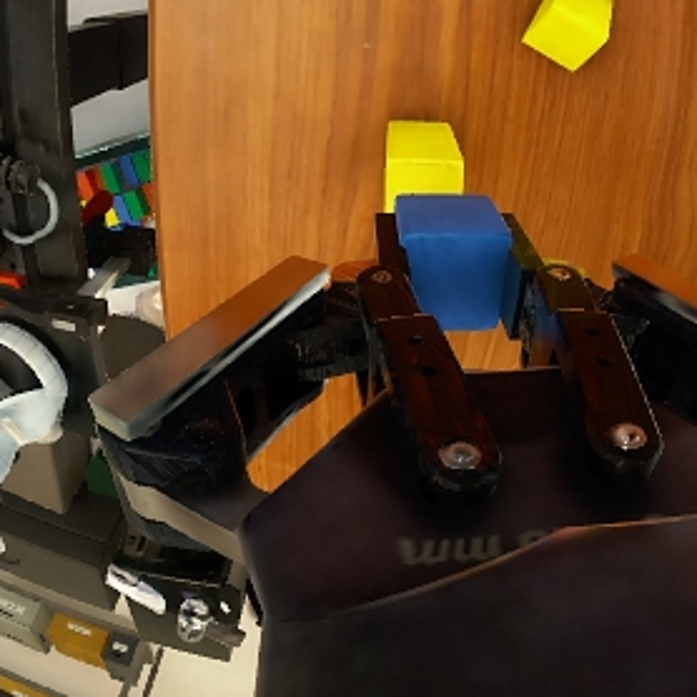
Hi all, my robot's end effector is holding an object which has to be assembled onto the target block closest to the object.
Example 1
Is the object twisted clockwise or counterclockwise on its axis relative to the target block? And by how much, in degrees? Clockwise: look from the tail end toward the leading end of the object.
1.3° clockwise
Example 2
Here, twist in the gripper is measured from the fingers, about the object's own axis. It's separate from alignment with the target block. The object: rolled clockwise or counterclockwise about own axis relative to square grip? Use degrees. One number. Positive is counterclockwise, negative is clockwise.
-0.6
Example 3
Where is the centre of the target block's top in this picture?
(424, 197)
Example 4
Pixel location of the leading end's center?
(438, 237)
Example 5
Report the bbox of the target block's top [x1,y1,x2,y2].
[384, 158, 465, 233]
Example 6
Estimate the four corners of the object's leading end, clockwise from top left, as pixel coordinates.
(393, 190), (490, 193), (479, 279), (388, 278)
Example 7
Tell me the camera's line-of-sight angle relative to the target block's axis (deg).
21.4
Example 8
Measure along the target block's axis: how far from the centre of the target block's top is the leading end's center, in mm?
Can't tell exactly at this size: about 22 to 44 mm. A closer look would help.
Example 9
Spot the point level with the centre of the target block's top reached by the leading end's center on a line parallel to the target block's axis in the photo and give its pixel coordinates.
(431, 196)
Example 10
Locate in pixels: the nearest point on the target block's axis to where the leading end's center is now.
(428, 238)
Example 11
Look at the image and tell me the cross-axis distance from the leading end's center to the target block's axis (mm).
3
